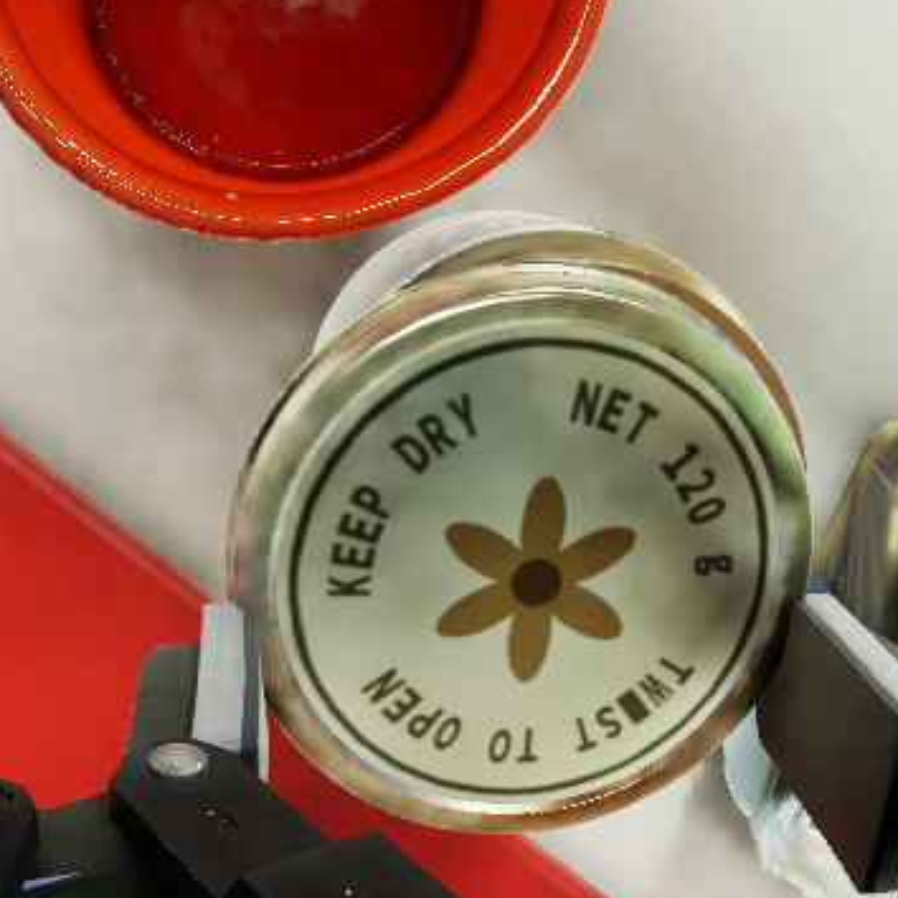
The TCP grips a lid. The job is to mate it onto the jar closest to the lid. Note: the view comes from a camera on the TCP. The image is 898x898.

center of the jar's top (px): (581, 510)
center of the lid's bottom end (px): (523, 556)
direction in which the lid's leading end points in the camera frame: [0.06, -0.35, 0.94]
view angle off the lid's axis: 25°
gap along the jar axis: 17 mm
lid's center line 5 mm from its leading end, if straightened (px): (529, 569)
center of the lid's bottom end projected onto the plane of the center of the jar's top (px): (503, 520)
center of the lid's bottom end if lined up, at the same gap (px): (608, 545)

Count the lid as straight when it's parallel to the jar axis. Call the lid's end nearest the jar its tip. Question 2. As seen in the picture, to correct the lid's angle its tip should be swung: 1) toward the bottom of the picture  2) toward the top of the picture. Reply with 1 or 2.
1

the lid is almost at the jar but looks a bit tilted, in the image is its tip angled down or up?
its tip is angled up.

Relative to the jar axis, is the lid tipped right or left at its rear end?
right

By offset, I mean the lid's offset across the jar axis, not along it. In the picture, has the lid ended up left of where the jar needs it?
Yes

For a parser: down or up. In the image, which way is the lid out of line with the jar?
down

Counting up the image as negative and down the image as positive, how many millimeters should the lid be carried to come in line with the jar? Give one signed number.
-2 mm
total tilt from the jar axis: 5°
